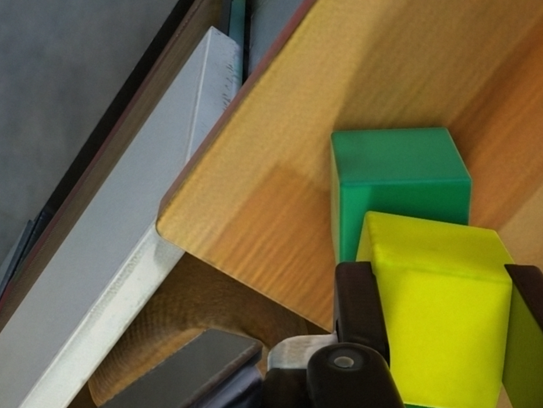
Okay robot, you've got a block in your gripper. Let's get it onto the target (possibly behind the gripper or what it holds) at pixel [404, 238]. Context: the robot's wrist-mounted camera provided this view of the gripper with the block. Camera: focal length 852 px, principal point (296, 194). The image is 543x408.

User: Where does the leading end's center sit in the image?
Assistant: (417, 279)

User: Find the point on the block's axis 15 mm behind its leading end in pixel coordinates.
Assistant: (426, 309)

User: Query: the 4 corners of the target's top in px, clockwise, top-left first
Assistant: (340, 184), (473, 179), (463, 289), (340, 294)

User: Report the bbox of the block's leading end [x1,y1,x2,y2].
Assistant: [341, 208, 496, 347]

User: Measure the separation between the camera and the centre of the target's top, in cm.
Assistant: 19.4 cm

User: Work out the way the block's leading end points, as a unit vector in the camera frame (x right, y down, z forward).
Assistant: [0.01, -0.31, 0.95]

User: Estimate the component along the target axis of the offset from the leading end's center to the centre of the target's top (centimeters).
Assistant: 0.61

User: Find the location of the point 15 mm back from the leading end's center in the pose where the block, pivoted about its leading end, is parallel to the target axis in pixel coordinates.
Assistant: (429, 319)

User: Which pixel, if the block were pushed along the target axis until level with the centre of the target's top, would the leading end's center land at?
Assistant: (413, 265)

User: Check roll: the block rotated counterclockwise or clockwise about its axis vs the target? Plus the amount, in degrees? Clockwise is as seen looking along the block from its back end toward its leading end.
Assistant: 11° clockwise

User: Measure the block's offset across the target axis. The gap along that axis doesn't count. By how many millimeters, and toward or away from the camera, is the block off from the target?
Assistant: 7.5 mm away from the camera.

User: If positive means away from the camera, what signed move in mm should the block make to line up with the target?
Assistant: -7.5 mm

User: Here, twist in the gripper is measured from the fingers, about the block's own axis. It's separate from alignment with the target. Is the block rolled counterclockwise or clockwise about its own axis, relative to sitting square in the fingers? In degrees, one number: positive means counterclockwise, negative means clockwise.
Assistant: -8

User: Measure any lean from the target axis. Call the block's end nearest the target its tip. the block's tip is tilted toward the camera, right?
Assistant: no

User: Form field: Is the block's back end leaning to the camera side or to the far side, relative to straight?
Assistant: The back end leans 10° to the camera side.

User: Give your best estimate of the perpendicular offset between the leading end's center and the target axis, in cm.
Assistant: 0.75

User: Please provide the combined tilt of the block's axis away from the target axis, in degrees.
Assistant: 10
